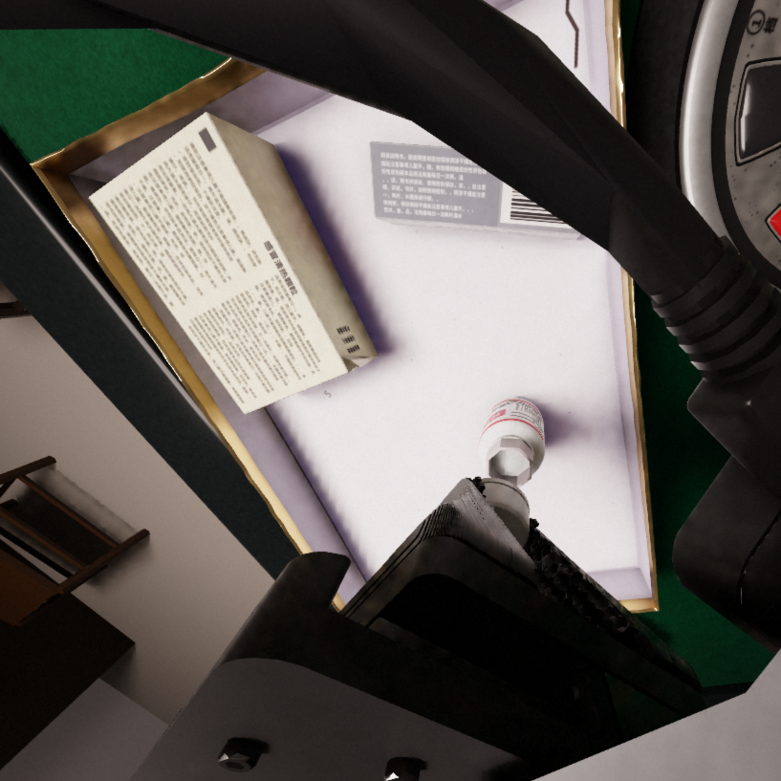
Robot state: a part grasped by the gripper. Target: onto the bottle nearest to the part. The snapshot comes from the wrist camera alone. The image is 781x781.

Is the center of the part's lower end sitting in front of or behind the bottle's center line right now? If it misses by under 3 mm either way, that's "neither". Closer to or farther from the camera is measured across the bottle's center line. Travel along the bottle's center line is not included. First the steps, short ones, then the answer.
Leading end at (491, 507), bottle at (509, 468)
Gap along the axis ≈ 38.0 mm
Pushed straight on, it lands at (499, 463)
Its miss has a component of 3.4 px toward the viewer
Scale that way ≈ 1.81 px/mm
Offset = 3.4 / 1.81 = 1.9 mm
=> neither

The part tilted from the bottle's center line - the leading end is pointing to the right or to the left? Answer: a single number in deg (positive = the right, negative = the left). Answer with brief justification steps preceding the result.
Leading end at (491, 507)
10 mm back along its center line: (489, 524)
If it were straight, that would be at (489, 523)
The difference has a component of 0.8 px to the right
At about 2.68 px/mm, that's 0.8 / 2.68 = 0.3 mm
Its back end leans asin(0.3 / 10) = 2° that way, so its leading end points to the left
=> -2

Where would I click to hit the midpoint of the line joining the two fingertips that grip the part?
(488, 511)

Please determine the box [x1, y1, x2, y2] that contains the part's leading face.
[454, 476, 529, 535]

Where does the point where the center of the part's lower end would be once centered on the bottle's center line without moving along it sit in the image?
(503, 513)
